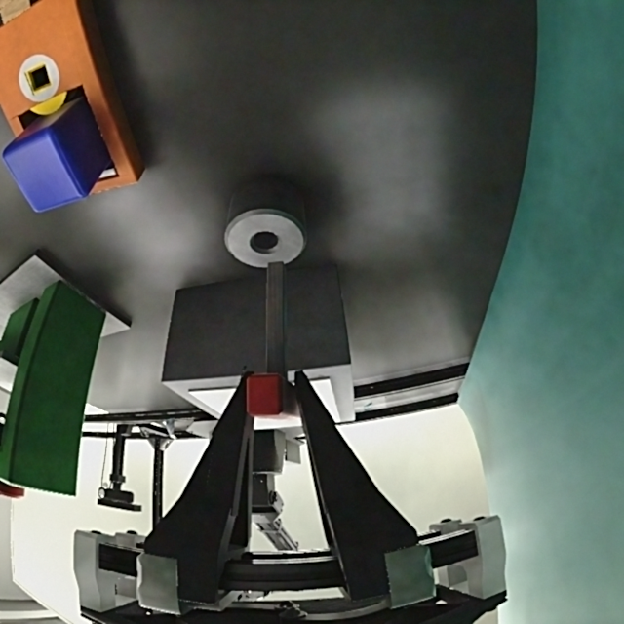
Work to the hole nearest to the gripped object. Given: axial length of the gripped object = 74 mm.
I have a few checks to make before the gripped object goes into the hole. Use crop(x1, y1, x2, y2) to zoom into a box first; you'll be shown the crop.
crop(230, 210, 350, 330)
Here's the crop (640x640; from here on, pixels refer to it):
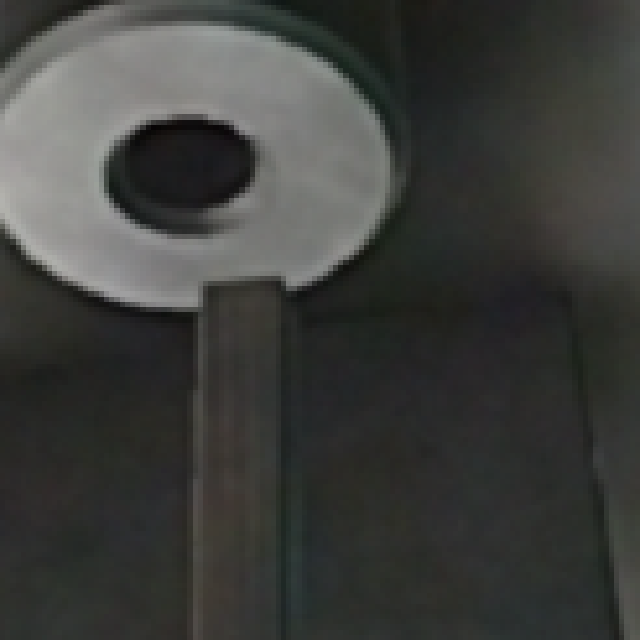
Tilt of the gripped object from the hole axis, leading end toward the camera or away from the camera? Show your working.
Leading end at x=249, y=295
30 mm back along its center line: x=249, y=598
If it were straight, that would be at x=252, y=567
The difference has a component of 36.4 px away from the camera
At about 6.14 px/mm, that's 36.4 / 6.14 = 5.9 mm
Its back end leans asin(5.9 / 30) = 11° that way, so its leading end points toward the camera
Answer: Toward
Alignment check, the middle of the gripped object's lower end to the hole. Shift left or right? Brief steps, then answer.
Leading end at x=249, y=295, hole at x=189, y=178
Gap along the axis ≈ 15.7 mm
Pushed straight in, it lands at x=249, y=177
Its miss has a component of 60.0 px right
Scale that way ≈ 10.04 px/mm
Offset = 60.0 / 10.04 = 6.0 mm
Answer: Left
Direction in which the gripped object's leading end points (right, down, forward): [-0.04, -0.93, 0.36]
